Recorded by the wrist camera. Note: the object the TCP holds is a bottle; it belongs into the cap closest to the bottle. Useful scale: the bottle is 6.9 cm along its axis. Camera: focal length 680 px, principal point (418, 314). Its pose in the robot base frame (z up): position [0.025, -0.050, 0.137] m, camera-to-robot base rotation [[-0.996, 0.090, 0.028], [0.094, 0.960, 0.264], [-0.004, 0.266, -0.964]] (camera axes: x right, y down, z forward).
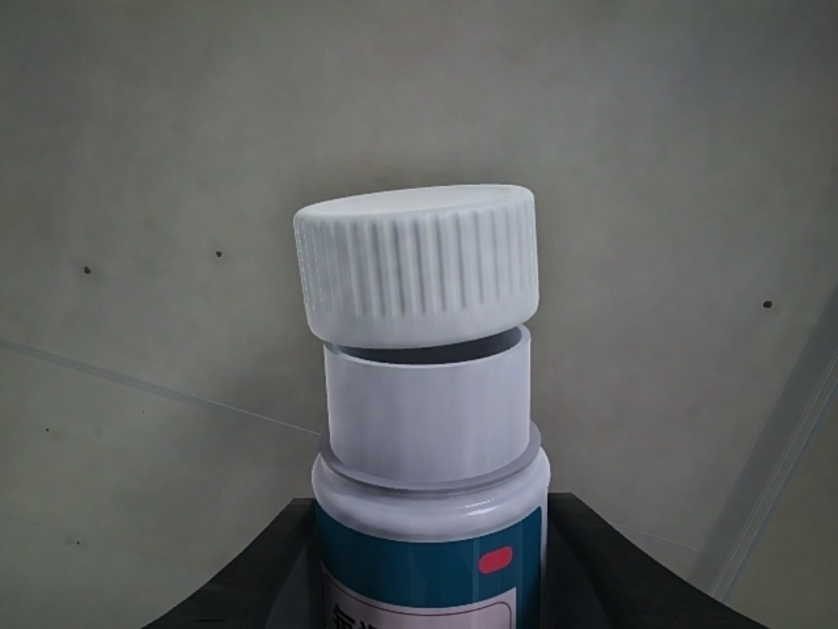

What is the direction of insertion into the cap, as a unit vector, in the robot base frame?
[0.00, -1.00, 0.00]
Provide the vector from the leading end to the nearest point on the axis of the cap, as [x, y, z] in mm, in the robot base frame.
[0.3, 0.0, -5.1]
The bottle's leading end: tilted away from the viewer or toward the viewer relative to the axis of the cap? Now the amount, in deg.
away, 1 degree
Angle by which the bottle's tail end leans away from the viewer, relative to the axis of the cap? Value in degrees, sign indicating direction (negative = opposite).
-1
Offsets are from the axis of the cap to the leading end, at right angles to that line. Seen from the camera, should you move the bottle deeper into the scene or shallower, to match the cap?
Deeper
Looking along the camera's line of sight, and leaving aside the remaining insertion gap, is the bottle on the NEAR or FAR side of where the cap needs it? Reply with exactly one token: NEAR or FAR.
NEAR
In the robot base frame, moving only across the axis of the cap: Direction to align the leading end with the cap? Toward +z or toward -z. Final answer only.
-z
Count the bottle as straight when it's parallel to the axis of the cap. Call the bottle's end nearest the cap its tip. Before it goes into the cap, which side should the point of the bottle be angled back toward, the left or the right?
It should be angled back toward the left.
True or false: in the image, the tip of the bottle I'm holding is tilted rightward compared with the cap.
True
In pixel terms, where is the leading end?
(426, 334)
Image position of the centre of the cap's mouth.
(423, 312)
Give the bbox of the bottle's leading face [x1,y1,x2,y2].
[323, 308, 530, 367]
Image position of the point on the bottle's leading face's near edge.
(430, 367)
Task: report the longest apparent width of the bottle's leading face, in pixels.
206 px
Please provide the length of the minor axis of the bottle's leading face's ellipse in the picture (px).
59 px
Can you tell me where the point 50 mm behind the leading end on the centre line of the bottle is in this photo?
(434, 617)
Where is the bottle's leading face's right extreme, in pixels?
(528, 330)
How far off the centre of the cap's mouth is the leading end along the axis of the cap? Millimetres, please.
2 mm
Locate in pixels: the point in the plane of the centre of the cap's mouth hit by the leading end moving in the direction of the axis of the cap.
(425, 321)
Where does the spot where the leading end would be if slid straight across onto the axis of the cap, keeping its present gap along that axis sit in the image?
(424, 324)
